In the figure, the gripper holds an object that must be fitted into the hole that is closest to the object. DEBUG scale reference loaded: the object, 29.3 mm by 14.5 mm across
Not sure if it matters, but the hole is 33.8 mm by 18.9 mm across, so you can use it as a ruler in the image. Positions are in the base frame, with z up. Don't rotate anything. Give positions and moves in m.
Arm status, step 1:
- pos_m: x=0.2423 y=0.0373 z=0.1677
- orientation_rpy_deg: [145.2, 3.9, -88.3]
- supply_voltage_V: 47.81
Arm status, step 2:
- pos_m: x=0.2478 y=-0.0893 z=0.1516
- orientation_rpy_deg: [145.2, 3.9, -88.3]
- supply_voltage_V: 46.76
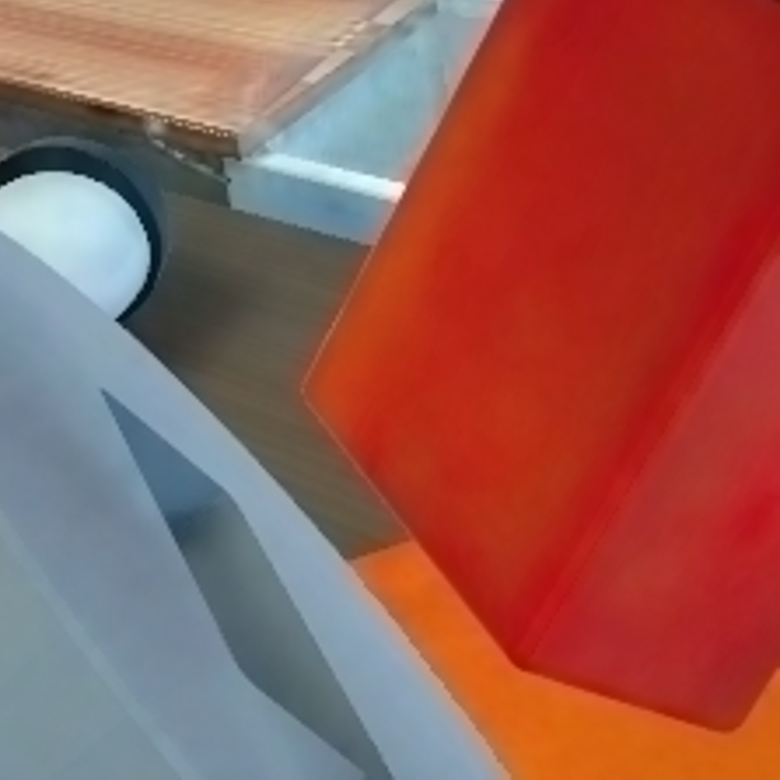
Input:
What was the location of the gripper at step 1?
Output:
x=0.2423 y=0.0373 z=0.1677
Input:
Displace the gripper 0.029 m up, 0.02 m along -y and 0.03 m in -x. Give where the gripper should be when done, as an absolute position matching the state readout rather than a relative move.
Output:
x=0.2178 y=-0.1093 z=0.1806
